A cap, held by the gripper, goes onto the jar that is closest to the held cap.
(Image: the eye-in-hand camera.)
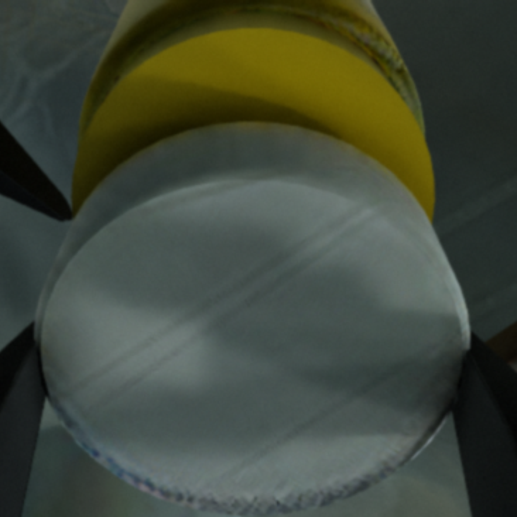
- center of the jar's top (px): [251, 210]
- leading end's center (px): [249, 299]
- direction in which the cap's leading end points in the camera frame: [0.05, -0.56, 0.83]
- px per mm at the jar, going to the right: 6.8
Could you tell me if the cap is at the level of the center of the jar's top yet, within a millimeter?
no
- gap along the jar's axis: 0.61 cm
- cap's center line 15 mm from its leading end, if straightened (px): [249, 354]
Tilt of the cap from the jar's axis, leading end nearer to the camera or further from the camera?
nearer
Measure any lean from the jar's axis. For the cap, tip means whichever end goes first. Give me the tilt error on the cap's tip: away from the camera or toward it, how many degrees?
Toward the camera, 5°
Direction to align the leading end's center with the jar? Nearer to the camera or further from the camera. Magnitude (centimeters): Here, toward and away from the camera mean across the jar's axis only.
nearer, 1.18 cm
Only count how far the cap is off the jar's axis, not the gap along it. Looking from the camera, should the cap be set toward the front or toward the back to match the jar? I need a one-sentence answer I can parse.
It should be set toward the front.
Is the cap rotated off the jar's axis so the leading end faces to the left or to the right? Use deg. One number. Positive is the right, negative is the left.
1
